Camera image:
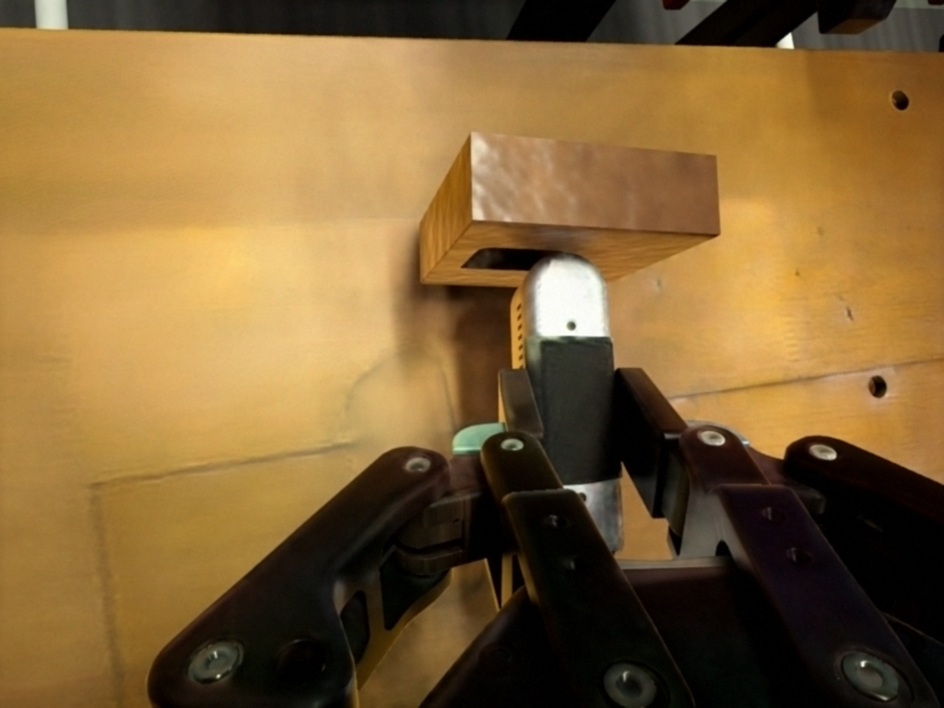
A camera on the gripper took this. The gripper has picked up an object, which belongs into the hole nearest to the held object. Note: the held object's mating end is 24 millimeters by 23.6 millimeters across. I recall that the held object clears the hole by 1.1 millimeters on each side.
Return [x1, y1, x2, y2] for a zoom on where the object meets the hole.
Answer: [430, 200, 830, 600]
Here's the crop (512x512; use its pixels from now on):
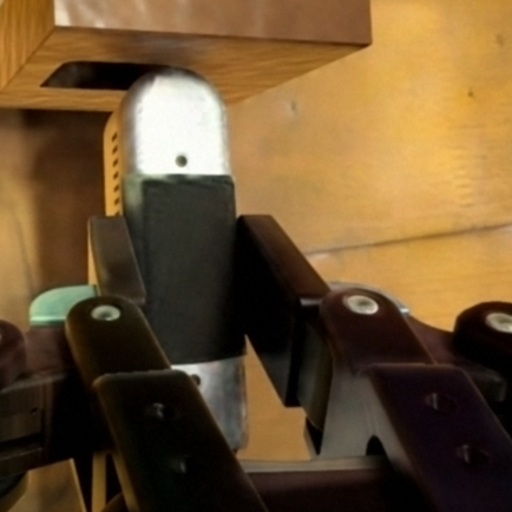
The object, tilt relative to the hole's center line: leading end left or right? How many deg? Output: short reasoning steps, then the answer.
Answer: Leading end at (160, 80)
50 mm back along its center line: (173, 302)
If it were straight, that would be at (168, 302)
The difference has a component of 4.2 px right
At about 4.62 px/mm, that's 4.2 / 4.62 = 0.9 mm
Its tail end leans asin(0.9 / 50) = 1° that way, so its leading end points left
Answer: left, 1°
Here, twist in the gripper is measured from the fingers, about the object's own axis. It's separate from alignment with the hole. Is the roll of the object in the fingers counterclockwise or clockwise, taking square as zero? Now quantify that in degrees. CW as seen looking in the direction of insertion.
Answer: clockwise, 5°
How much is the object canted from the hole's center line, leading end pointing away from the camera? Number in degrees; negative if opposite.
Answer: +5
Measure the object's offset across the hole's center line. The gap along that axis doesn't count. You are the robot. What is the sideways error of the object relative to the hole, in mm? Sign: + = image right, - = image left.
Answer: +12.9 mm
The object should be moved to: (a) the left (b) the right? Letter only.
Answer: a
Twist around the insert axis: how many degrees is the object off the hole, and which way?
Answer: 8°, counterclockwise
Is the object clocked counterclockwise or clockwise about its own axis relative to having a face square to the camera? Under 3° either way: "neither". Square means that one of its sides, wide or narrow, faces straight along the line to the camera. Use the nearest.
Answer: clockwise
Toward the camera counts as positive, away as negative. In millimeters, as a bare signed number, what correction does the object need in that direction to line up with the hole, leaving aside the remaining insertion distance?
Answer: -2.4
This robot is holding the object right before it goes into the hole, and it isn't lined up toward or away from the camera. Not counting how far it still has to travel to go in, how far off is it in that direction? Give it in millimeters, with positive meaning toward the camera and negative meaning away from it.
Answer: +2.4 mm
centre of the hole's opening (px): (104, 76)
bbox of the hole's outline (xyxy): [37, 59, 178, 91]
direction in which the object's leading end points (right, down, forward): [-0.03, -0.98, 0.18]
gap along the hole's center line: 2.1 mm
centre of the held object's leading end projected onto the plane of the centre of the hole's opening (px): (160, 71)
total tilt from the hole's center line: 5°
